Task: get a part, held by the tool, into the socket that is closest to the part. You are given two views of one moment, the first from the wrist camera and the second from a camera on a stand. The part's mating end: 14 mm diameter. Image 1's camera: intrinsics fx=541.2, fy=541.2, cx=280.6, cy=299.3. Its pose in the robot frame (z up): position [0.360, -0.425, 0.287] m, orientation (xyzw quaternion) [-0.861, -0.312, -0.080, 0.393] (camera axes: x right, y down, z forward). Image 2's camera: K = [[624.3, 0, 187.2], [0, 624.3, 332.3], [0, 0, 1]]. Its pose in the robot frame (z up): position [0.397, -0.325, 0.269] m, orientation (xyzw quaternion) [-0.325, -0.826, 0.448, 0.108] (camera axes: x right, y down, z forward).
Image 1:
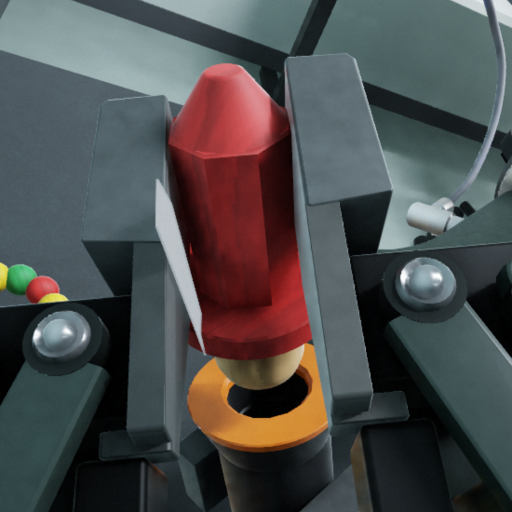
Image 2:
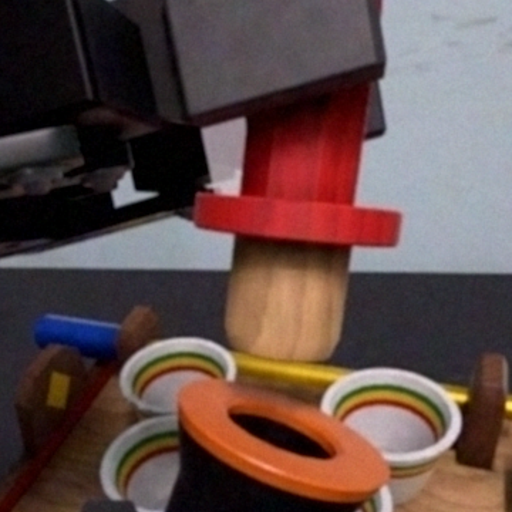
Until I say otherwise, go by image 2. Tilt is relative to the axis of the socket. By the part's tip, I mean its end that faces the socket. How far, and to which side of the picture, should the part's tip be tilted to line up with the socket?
13° to the left
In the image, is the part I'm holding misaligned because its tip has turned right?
Yes
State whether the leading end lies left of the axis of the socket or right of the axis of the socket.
left
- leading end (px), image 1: [260, 358]
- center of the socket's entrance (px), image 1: [266, 385]
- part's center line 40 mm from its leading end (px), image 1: [229, 120]
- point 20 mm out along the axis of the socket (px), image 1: [252, 286]
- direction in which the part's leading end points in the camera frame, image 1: [0.06, 0.71, 0.70]
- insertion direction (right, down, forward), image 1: [0.10, 0.85, 0.52]
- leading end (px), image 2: [278, 349]
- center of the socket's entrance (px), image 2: [282, 426]
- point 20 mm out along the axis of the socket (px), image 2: [341, 276]
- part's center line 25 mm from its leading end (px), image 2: [305, 140]
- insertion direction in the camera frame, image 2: [-0.31, 0.92, 0.24]
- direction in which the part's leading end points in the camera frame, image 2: [-0.09, 0.97, 0.21]
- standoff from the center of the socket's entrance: 8.9 mm
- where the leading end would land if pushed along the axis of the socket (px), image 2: [254, 414]
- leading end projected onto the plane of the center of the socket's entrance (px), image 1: [266, 400]
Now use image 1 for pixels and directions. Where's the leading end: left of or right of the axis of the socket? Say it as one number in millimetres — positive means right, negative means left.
-0.4
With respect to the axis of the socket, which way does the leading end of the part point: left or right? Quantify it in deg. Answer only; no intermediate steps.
left, 1°
